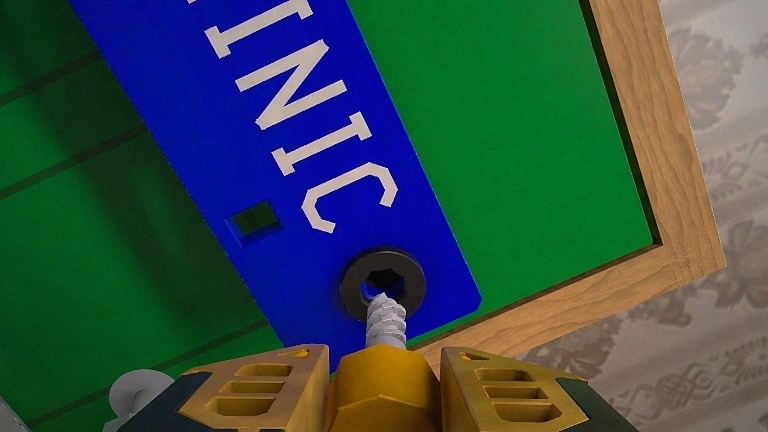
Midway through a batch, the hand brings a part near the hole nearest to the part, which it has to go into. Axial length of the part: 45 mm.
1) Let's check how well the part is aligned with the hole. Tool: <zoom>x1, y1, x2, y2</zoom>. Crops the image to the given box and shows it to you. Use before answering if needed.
<zoom>320, 230, 500, 410</zoom>
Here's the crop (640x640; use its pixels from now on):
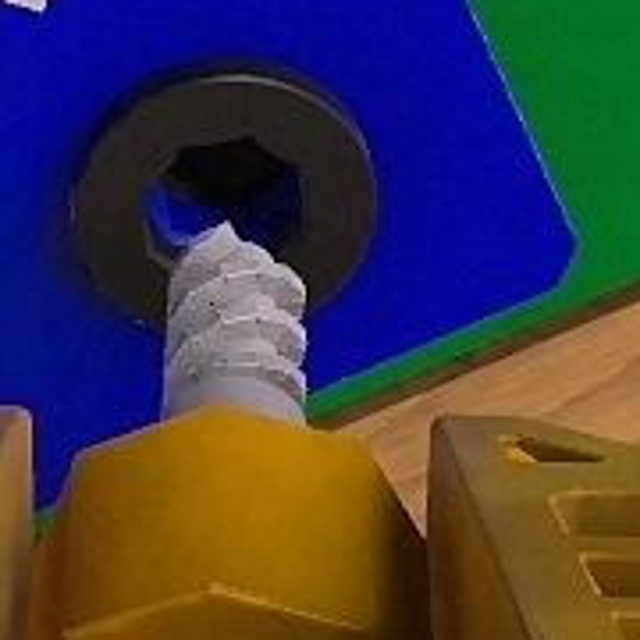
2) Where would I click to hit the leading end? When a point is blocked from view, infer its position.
(236, 270)
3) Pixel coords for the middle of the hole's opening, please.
(226, 213)
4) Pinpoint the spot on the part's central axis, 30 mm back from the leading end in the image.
(229, 563)
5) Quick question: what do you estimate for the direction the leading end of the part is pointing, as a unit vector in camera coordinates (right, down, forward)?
[0.02, -0.54, 0.84]
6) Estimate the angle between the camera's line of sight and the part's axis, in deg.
40°
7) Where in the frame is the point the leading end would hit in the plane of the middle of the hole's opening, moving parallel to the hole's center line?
(223, 204)
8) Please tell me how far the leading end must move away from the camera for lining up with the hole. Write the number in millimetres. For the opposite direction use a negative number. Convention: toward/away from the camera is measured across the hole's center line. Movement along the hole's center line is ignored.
0.9
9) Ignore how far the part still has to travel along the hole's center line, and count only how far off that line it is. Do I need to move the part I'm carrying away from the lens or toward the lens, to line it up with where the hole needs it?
I need to move it away from the lens.
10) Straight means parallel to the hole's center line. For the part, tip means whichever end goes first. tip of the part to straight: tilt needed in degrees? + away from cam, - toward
+6°
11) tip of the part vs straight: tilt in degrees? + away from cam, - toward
-6°
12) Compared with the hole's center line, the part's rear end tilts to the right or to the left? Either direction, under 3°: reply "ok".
Left
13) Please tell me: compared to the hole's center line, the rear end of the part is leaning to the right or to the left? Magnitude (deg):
Left, 8°
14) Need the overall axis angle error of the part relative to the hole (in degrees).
10°
